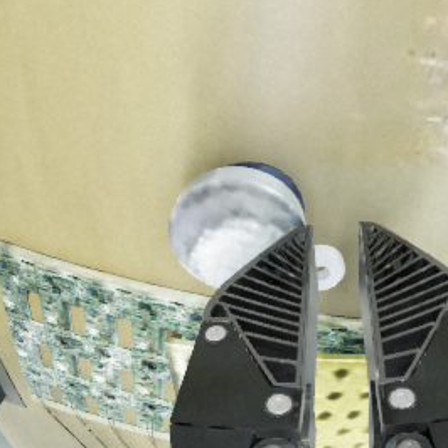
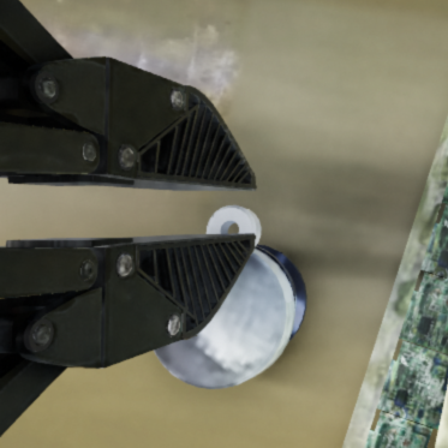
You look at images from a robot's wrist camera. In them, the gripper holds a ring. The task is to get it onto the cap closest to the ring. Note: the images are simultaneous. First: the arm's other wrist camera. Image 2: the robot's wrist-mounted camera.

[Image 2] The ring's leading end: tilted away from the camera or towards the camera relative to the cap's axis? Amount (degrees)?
0 deg
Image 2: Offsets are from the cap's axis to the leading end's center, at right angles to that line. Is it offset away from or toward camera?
Toward
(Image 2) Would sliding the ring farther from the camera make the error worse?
No
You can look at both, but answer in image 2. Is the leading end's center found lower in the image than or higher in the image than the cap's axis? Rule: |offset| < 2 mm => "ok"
Higher
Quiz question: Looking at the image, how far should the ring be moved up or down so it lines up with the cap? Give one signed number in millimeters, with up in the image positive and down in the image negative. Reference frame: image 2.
-26 mm
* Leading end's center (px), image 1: (318, 264)
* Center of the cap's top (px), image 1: (235, 241)
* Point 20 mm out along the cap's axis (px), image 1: (228, 280)
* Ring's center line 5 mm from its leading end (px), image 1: (320, 273)
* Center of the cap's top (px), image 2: (214, 315)
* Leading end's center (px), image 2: (236, 231)
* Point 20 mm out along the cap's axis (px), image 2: (181, 321)
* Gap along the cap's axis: 5 mm
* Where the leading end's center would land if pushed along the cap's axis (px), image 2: (243, 232)
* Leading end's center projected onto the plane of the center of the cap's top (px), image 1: (317, 256)
